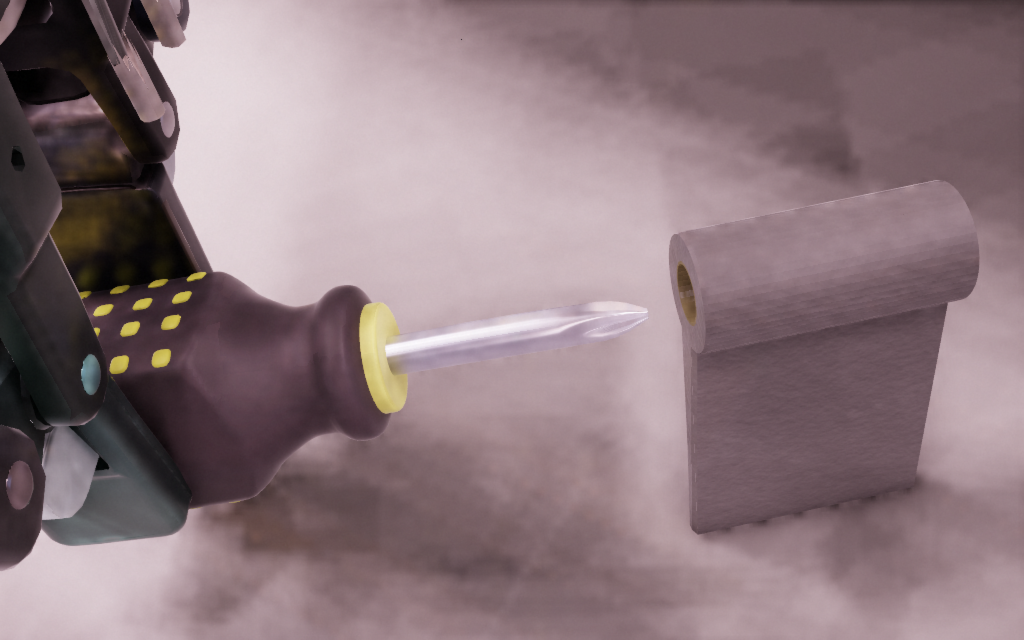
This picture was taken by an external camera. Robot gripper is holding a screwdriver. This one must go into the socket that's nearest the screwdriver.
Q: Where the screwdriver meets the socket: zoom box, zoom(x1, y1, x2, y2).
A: zoom(480, 170, 740, 430)
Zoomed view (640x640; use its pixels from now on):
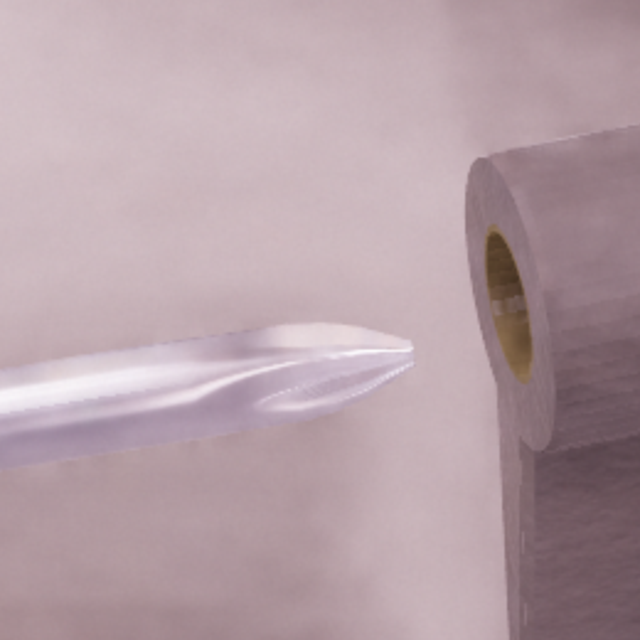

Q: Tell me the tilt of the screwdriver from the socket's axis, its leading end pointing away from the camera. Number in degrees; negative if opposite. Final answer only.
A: -13

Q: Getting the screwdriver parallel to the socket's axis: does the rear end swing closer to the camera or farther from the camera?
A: Closer

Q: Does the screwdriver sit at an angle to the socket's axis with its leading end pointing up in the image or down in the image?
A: Down

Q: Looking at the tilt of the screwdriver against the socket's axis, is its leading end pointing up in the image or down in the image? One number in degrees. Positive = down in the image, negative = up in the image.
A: 2
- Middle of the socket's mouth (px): (508, 304)
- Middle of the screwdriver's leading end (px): (413, 353)
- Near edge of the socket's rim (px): (525, 300)
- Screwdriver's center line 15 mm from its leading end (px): (164, 394)
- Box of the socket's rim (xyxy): [486, 231, 531, 377]
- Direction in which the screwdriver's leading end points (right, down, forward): [0.97, -0.16, -0.15]
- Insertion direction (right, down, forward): [0.98, -0.20, 0.07]
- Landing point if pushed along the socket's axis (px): (512, 333)
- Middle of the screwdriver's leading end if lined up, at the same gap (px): (409, 324)
